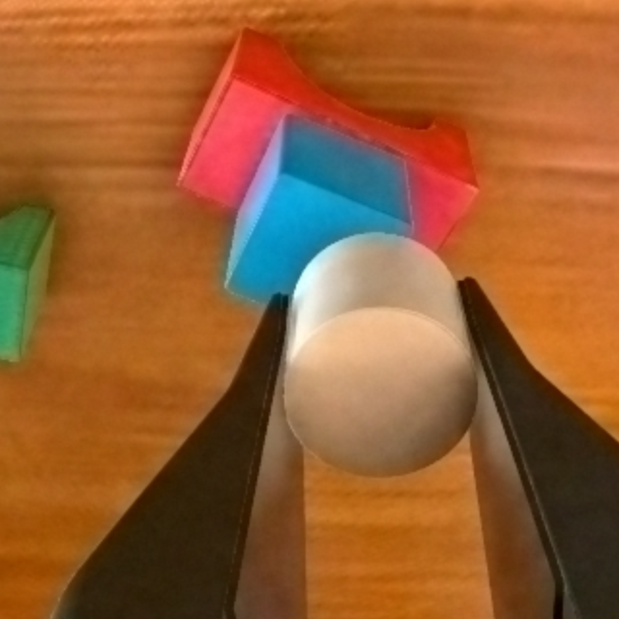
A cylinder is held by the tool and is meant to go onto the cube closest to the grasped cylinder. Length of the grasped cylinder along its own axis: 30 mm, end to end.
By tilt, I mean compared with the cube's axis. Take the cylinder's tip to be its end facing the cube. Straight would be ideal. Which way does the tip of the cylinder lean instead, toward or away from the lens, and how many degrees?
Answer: Away from the lens, 10°
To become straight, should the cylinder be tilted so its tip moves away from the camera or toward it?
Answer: It should be tilted so its tip moves toward the camera.
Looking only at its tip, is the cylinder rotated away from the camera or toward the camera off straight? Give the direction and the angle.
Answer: Away from the camera, 10°
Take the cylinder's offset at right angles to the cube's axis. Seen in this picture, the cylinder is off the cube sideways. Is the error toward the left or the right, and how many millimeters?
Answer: Toward the right, 10.7 mm
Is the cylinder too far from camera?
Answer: No
